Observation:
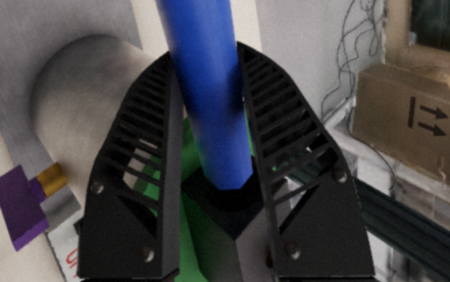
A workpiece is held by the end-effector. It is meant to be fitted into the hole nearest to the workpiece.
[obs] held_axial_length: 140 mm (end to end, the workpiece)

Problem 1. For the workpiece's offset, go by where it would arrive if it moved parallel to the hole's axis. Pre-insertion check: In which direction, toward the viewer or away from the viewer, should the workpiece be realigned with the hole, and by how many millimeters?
Away from the viewer, 2.4 mm
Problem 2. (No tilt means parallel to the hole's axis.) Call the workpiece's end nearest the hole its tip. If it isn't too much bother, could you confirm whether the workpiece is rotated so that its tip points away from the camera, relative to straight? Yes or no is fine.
Yes
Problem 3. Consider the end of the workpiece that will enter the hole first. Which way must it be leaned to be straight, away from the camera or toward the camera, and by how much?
Toward the camera, 15°
